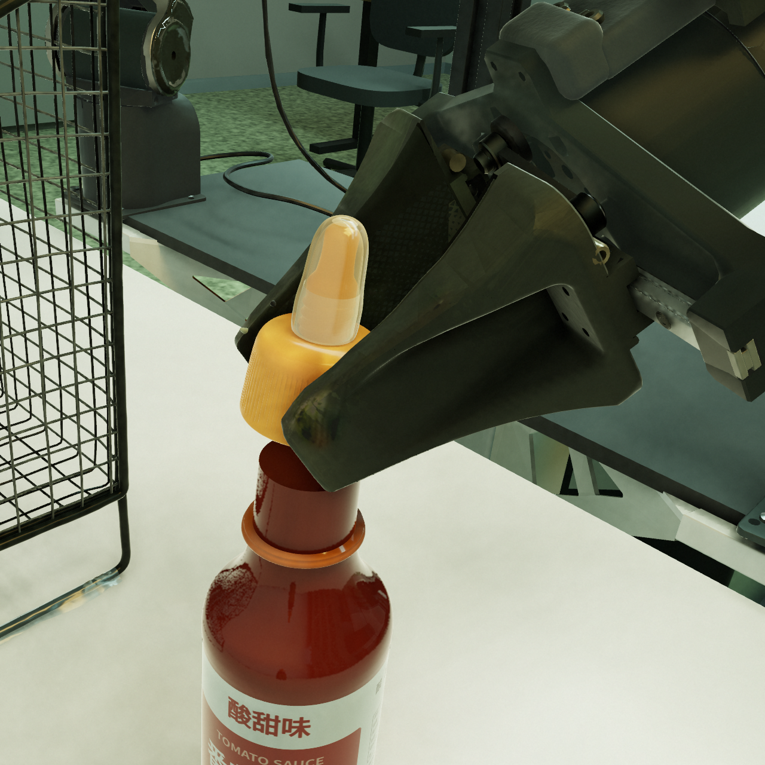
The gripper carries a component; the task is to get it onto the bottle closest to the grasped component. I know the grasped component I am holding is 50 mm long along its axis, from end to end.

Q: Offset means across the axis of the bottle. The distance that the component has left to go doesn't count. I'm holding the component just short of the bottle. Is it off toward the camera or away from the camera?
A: It's off away from the camera.

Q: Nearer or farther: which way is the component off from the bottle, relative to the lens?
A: Farther

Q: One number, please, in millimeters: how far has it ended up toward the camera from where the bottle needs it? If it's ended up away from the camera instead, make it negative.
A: -8.9 mm

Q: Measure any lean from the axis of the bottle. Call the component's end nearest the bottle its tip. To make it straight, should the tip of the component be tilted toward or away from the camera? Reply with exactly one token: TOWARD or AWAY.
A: AWAY

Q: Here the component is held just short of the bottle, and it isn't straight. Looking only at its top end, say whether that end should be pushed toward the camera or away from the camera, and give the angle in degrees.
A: Toward the camera, 2°

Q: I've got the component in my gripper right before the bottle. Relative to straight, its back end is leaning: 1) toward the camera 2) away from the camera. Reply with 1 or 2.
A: 2

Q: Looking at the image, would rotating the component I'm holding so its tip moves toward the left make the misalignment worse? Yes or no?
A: Yes

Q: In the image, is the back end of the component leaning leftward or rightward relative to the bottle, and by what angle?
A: Rightward, 6°

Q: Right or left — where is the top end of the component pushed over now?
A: It is pushed over to the right.

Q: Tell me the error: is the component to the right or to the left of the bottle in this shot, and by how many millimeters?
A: To the left, 1.7 millimeters

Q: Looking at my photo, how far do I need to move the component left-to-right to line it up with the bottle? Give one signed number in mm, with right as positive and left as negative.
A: +1.7 mm
